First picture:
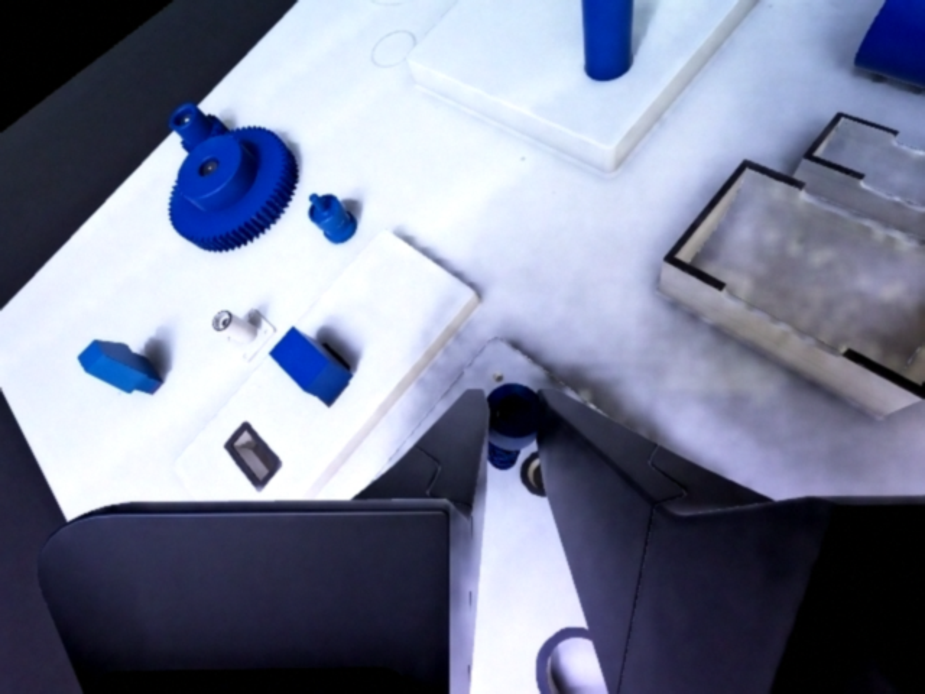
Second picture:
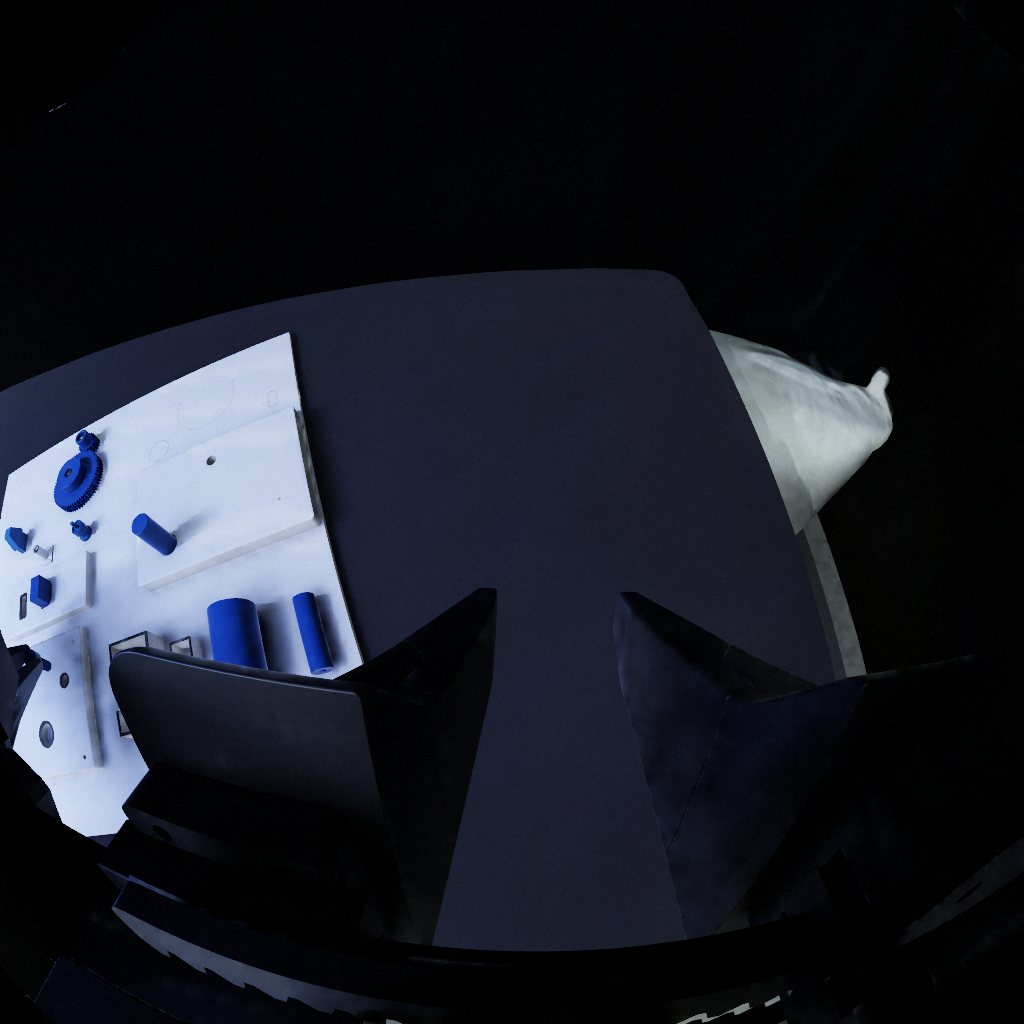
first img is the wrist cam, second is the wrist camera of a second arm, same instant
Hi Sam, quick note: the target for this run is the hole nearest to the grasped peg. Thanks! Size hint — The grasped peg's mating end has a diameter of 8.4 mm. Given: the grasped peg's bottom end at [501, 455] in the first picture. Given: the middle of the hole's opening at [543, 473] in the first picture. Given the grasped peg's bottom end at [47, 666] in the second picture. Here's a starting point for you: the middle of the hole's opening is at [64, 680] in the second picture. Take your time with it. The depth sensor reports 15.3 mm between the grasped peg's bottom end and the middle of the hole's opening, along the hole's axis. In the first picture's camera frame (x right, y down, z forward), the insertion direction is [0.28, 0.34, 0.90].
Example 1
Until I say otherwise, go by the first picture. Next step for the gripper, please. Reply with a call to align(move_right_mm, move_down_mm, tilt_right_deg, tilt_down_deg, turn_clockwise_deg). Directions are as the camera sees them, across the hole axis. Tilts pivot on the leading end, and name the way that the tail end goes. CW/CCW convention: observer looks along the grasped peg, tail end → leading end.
align(8.5, 3.3, -17, 10, 0)
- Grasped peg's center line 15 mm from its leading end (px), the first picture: [507, 434]
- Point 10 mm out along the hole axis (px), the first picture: [538, 469]
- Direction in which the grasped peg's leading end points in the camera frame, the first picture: [-0.01, 0.51, 0.86]
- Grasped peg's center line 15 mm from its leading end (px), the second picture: [38, 662]
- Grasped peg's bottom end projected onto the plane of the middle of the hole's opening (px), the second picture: [61, 670]
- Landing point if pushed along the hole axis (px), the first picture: [512, 462]

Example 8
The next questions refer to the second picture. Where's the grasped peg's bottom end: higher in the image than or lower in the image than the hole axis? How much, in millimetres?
6.7 mm higher

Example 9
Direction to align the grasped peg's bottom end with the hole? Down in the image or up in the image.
Down
